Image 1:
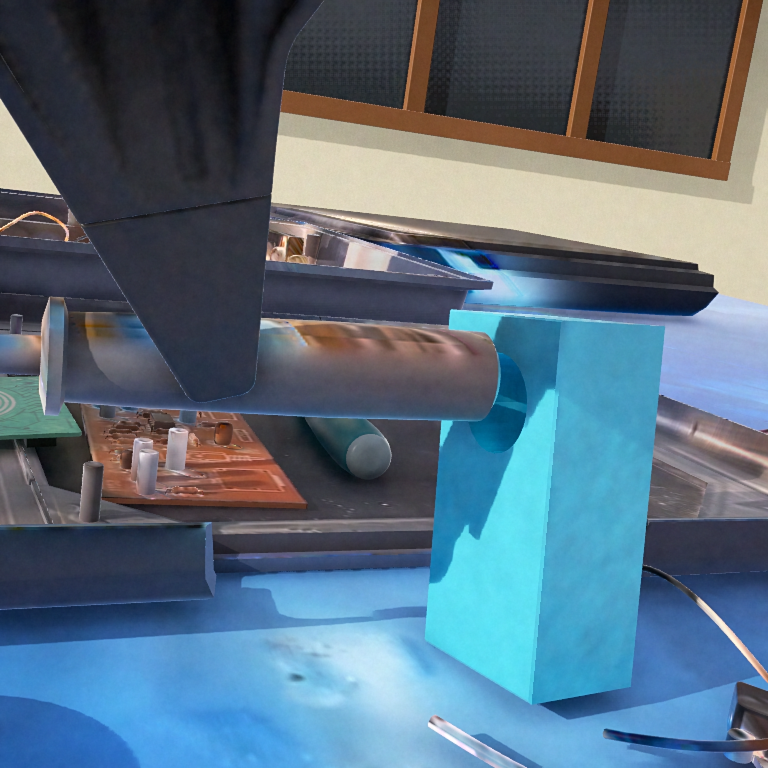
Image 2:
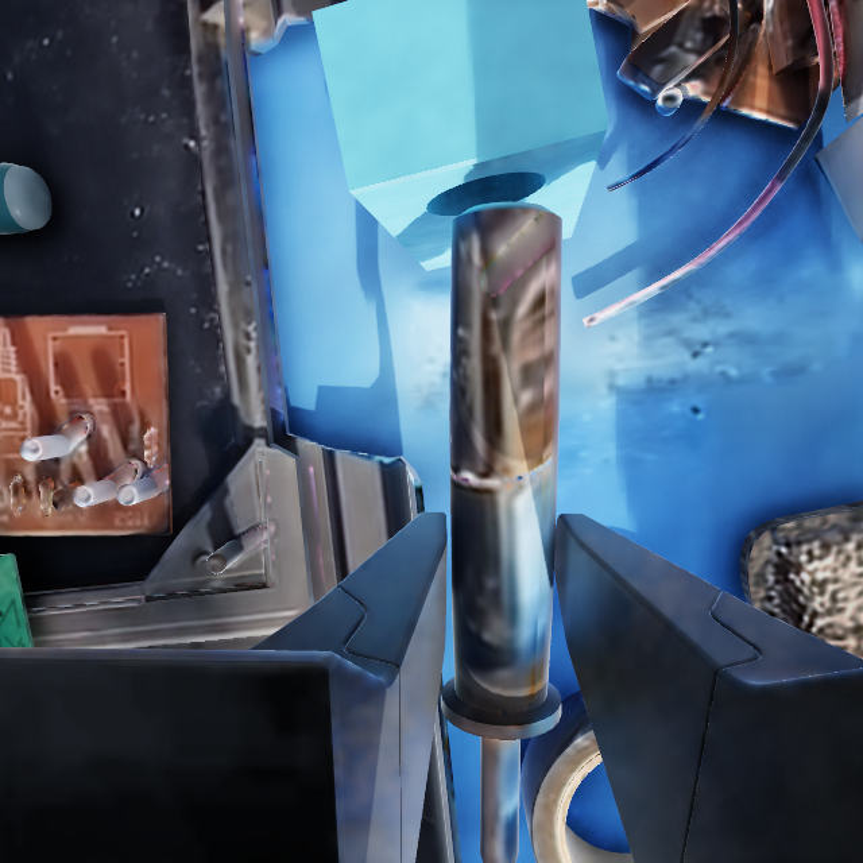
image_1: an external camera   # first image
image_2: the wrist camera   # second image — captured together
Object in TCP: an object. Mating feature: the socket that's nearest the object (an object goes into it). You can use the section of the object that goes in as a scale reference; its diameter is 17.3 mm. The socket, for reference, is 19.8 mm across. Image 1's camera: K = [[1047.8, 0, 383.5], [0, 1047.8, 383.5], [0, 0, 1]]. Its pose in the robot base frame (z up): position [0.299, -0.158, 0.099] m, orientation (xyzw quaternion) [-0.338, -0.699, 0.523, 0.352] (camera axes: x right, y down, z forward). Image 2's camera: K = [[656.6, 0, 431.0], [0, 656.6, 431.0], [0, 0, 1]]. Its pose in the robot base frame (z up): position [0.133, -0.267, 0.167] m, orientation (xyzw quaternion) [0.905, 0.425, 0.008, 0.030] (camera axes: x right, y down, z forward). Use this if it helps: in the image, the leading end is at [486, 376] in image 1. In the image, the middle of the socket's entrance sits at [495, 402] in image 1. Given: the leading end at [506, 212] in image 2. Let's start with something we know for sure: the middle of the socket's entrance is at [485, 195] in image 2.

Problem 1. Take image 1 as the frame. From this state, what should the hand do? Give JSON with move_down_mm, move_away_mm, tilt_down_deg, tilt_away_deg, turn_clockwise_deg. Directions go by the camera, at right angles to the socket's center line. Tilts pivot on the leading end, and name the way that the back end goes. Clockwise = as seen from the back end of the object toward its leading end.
{"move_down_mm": 5.0, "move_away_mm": 3.3, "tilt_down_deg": 1, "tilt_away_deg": -12, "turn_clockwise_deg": 0}
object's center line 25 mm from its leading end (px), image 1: [362, 370]
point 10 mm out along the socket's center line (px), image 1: [453, 402]
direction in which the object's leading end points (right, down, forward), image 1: [0.94, 0.04, 0.33]
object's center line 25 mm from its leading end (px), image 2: [504, 373]
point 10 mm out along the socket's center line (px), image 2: [497, 256]
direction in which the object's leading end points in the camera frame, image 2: [0.00, -1.00, -0.09]
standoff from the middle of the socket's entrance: 4.7 mm
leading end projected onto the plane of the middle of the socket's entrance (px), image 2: [500, 182]
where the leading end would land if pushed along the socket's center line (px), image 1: [505, 377]
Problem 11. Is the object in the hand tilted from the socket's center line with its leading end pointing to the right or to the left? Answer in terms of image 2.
right
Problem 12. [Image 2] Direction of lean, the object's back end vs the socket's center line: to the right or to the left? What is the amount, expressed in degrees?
left, 12°
